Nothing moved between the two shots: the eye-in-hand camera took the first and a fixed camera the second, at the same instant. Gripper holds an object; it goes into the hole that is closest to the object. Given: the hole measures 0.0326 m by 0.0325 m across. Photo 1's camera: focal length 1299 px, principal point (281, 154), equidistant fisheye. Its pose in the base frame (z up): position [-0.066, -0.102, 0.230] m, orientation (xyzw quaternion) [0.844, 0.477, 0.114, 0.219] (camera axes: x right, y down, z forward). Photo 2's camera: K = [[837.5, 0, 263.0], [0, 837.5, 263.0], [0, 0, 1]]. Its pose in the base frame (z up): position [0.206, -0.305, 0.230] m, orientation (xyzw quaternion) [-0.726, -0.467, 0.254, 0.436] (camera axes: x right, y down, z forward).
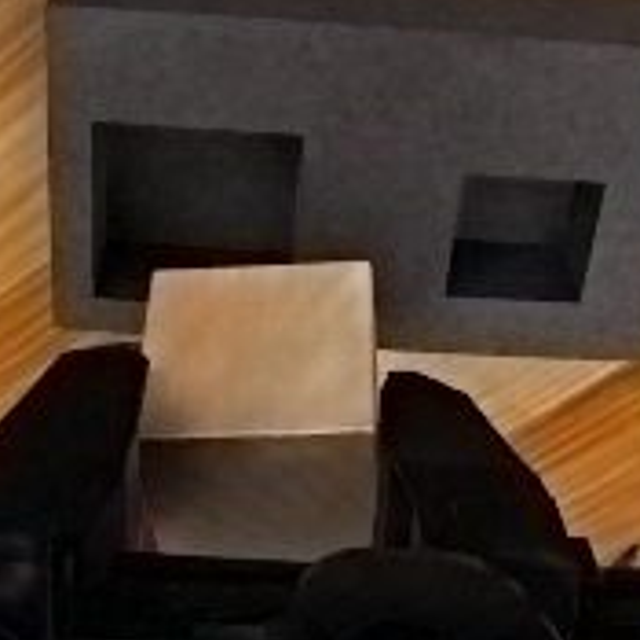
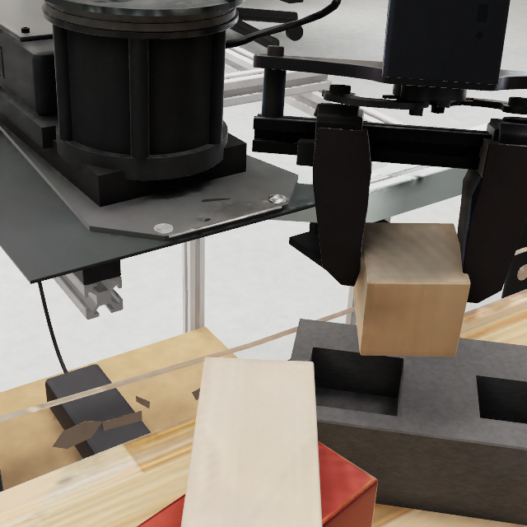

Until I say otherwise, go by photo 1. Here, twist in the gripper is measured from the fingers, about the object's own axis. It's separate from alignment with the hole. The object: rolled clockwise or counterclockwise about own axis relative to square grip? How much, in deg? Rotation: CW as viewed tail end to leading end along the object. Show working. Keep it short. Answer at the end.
Across its leading end, its midline runs from (168, 343) to (375, 335)
Square in the fingers, that would run from (167, 333) to (375, 344)
So it's rolled about 8° counterclockwise
Answer: Counterclockwise, 8°

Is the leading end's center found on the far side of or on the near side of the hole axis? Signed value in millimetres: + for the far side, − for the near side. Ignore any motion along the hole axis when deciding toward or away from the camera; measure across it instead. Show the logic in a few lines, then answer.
Photo 1: leading end at (271, 339), hole at (194, 220)
Photo 2: leading end at (402, 324), hole at (354, 379)
Let g be the gap along the axis, d the offset away from photo 1's camera, and s the offset to the right in photo 1
s ≈ 13.0 mm
In photo 1 it looks 15.1 mm out along the axis: 0.53 g + 0.85 d - 0.05 s = 15.1
In photo 2 it looks 19.5 mm out along the axis: 0.8 g - 0.6 d - 0.02 s = 19.5
Solving: g = 26.3 mm, d = 2.1 mm
Answer: 2.1

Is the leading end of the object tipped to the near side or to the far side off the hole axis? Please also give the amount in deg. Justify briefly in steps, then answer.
If it were straight, the object would be seen about 37° from end-on
It's seen about 46° from end-on
Its tail end leans 46 - 37 = 9° to the far side, so its leading end points to the near side
Answer: Near side, 9°

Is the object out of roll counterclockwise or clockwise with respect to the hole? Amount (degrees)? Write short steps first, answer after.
Across its leading end, its midline runs from (168, 343) to (375, 335)
Matched to the hole, that would run from (167, 332) to (374, 346)
So it's rolled about 9° counterclockwise
Answer: Counterclockwise, 9°

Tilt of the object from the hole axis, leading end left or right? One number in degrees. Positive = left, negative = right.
0

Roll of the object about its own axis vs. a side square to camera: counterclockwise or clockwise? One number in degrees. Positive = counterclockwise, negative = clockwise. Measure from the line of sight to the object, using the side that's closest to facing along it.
8

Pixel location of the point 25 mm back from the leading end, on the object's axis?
(264, 480)

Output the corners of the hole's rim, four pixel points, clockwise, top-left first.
(91, 121), (304, 135), (290, 311), (93, 298)

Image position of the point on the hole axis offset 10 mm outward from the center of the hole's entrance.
(189, 255)

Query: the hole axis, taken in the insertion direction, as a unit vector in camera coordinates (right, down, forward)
[0.02, -0.48, 0.88]

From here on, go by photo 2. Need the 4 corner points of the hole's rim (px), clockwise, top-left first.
(312, 346), (403, 358), (402, 416), (301, 403)

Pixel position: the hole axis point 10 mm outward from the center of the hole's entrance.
(357, 355)

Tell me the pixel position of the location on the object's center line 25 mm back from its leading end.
(411, 263)

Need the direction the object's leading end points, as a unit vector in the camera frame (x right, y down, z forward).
[0.00, 0.78, 0.63]

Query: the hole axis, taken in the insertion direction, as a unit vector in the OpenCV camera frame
[-0.04, 0.87, 0.49]

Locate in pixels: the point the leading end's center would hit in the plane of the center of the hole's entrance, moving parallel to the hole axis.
(392, 389)

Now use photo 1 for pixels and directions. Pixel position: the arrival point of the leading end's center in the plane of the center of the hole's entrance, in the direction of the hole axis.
(275, 239)
